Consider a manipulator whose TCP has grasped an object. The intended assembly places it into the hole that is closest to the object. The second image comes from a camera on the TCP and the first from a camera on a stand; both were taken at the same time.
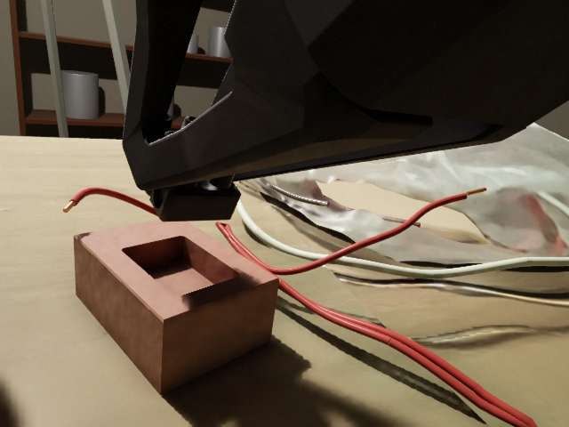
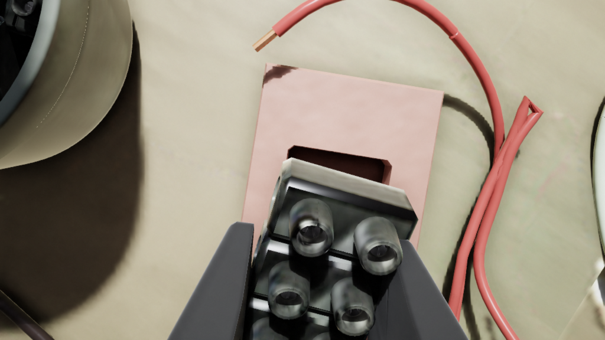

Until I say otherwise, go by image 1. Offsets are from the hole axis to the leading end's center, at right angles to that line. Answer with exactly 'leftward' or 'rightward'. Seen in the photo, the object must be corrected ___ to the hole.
rightward
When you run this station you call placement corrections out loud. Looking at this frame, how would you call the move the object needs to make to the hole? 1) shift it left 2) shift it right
2
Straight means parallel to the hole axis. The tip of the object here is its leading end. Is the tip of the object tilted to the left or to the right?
The tip is tilted to the left.
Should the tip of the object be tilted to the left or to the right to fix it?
The tip should be tilted to the right.
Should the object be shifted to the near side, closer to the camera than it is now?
No
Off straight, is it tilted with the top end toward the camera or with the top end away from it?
Top toward
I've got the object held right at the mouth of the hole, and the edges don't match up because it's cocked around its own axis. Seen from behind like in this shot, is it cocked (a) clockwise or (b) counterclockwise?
a
